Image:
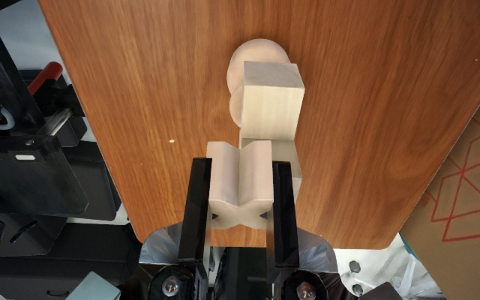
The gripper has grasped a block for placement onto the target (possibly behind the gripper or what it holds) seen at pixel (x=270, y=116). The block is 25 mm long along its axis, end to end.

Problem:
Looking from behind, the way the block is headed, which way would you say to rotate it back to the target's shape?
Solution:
Clockwise.
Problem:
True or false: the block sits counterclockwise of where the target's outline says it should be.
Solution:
True.
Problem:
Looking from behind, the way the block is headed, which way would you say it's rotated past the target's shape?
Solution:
Counterclockwise.
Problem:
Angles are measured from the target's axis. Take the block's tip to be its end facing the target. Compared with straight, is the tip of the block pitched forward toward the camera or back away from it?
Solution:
The tip is pitched forward toward the camera.
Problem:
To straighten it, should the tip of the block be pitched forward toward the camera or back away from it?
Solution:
The tip should be pitched back away from the camera.
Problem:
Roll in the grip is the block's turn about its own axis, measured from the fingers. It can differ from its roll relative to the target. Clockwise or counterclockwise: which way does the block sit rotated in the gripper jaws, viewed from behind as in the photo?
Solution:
Counterclockwise
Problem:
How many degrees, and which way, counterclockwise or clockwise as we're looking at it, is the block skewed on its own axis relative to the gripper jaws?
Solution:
5 degrees counterclockwise
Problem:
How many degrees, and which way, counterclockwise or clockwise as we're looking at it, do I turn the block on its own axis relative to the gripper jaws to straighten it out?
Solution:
5 degrees clockwise
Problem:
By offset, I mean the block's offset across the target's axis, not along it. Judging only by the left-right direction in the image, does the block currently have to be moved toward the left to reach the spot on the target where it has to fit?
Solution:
No
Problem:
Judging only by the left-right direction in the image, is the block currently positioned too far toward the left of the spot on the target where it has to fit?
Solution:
Yes
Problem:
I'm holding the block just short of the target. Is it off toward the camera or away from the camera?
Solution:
It's off toward the camera.
